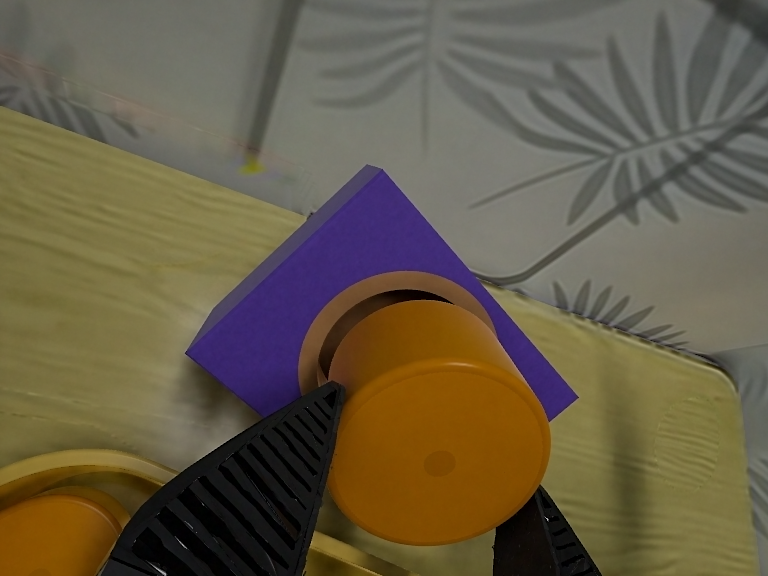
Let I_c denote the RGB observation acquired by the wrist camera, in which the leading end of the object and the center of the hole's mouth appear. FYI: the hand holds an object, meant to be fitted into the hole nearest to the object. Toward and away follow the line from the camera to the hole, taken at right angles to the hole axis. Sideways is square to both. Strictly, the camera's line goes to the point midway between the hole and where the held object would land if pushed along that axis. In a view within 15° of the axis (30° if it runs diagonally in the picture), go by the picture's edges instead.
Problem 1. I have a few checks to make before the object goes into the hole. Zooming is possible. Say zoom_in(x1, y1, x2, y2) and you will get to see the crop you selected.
zoom_in(200, 160, 570, 530)
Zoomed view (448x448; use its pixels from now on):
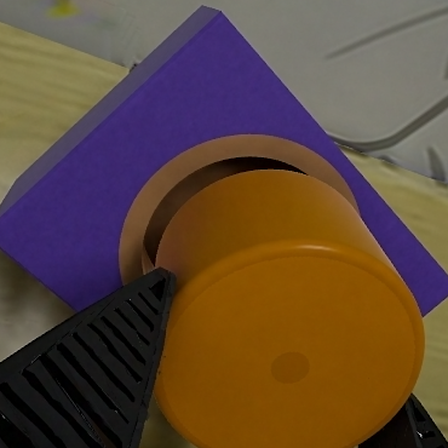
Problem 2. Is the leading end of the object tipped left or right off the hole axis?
Right
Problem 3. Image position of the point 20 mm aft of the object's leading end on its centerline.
(276, 314)
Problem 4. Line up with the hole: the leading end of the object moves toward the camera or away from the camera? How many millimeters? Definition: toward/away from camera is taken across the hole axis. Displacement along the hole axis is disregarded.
2.7 mm away
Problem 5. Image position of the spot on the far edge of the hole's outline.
(277, 332)
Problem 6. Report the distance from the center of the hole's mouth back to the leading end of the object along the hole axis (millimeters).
14.4
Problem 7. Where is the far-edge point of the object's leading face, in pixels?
(295, 344)
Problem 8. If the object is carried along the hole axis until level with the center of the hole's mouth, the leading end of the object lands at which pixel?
(251, 241)
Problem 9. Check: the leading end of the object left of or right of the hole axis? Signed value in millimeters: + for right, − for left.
3.3
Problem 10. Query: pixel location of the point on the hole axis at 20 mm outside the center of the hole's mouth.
(258, 290)
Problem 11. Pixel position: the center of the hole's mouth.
(244, 253)
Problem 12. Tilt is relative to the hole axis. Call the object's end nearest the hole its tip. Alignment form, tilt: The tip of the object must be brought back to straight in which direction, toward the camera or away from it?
The tip must be brought back 2° away from the camera.
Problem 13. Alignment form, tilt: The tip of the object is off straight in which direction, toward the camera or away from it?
The tip is off straight by 2° toward the camera.
